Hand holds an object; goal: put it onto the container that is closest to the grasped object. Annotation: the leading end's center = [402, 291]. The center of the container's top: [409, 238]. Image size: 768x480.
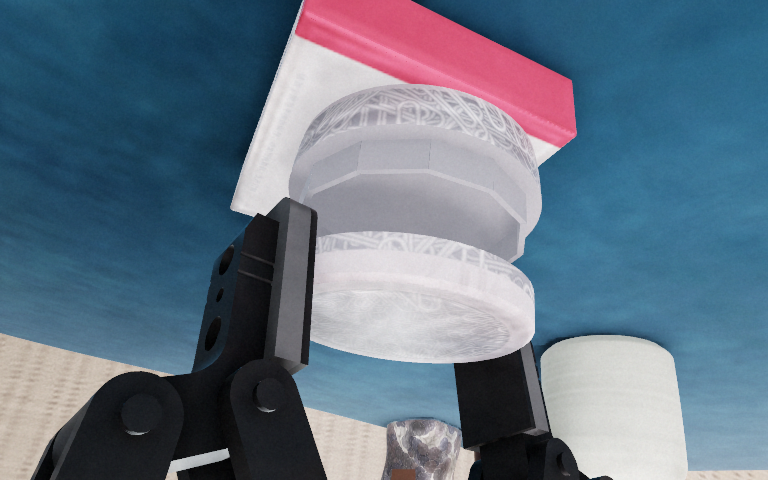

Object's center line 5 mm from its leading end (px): [400, 310]
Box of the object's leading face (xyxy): [276, 231, 533, 331]
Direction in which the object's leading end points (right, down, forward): [0.12, -0.89, 0.45]
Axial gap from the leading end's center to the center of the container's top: 10.5 mm
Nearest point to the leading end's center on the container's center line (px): [405, 277]
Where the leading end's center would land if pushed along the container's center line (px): [406, 253]
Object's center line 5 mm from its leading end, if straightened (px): [400, 310]

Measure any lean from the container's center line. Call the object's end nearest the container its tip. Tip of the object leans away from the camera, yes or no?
No

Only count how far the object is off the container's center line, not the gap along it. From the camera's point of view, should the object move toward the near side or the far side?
Toward the near side.

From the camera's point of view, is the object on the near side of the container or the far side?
The far side.

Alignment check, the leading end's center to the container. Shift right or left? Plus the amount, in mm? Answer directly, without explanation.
Right, 0.3 mm
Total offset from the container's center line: 8.1 mm
